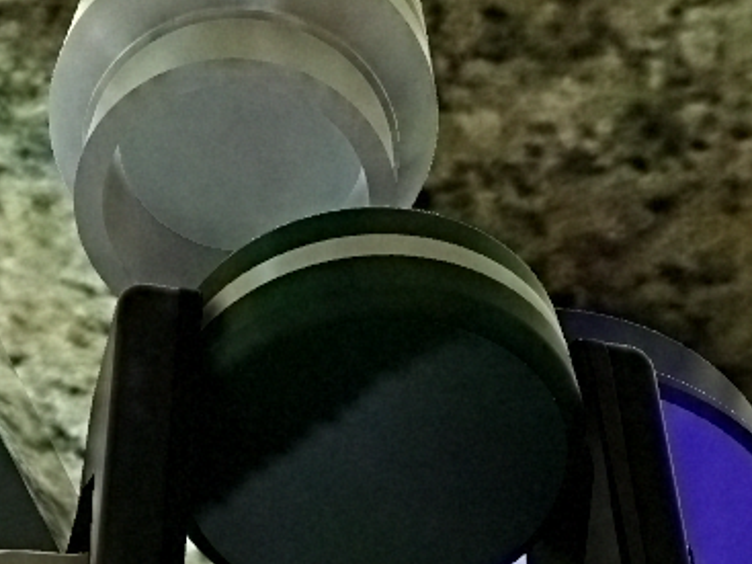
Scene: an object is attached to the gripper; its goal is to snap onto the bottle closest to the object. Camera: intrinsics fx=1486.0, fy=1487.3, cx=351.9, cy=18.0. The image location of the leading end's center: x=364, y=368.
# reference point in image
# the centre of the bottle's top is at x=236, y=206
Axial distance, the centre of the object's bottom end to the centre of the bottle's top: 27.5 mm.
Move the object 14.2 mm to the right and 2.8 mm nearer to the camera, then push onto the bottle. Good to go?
No. That move goes the wrong way. Swing the object's back end 3 deg to the left and 6 deg nearer to the camera, pivoting on its leading end. Move the object 14.2 mm to the left and 2.8 mm nearer to the camera. Then slide it straight on.
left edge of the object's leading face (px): x=165, y=373
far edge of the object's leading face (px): x=356, y=512
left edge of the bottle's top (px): x=72, y=204
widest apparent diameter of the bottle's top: 326 px
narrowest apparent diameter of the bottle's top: 283 px
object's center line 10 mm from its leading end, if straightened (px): x=368, y=431
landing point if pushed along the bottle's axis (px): x=357, y=229
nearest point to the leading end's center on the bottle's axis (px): x=222, y=342
